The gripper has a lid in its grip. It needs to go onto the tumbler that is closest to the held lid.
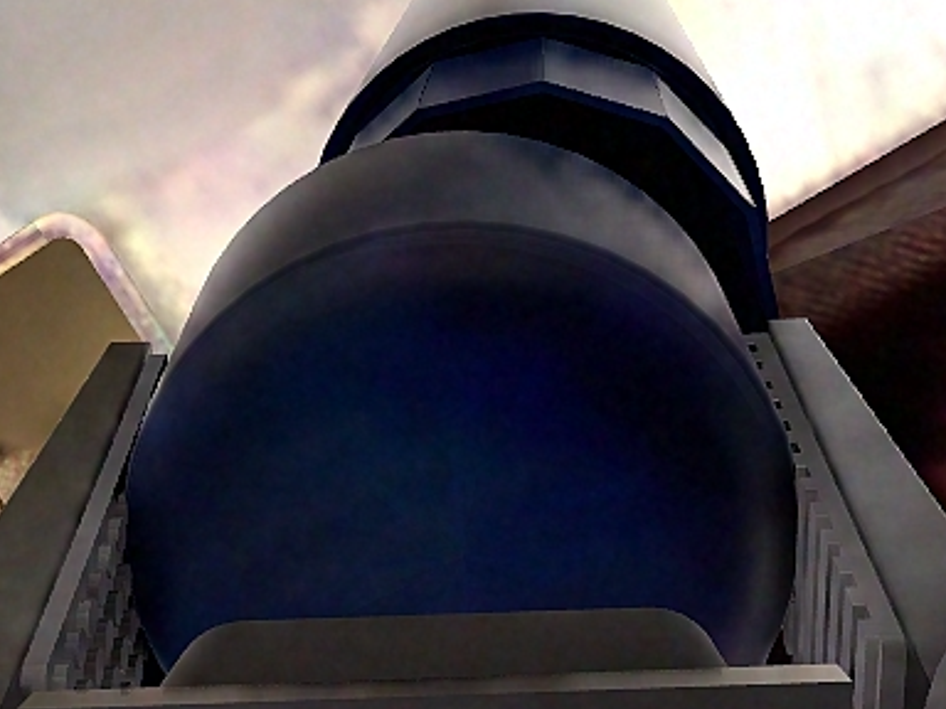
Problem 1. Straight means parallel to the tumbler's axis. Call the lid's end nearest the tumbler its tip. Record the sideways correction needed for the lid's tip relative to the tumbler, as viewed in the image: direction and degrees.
Right, 3°
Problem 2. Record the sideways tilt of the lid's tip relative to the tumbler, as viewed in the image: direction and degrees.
Left, 3°
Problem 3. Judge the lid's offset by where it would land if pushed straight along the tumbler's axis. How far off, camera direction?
7.5 mm too far from the camera.
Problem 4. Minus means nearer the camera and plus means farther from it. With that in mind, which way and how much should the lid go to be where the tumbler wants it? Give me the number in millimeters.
-7.5 mm
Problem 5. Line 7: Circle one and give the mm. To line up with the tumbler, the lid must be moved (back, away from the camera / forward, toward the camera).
Forward, toward the camera, 7.5 mm
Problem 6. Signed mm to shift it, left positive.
-8.1 mm
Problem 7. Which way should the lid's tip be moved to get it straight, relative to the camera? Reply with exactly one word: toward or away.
away
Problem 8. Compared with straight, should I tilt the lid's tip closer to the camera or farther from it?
Farther from the camera.
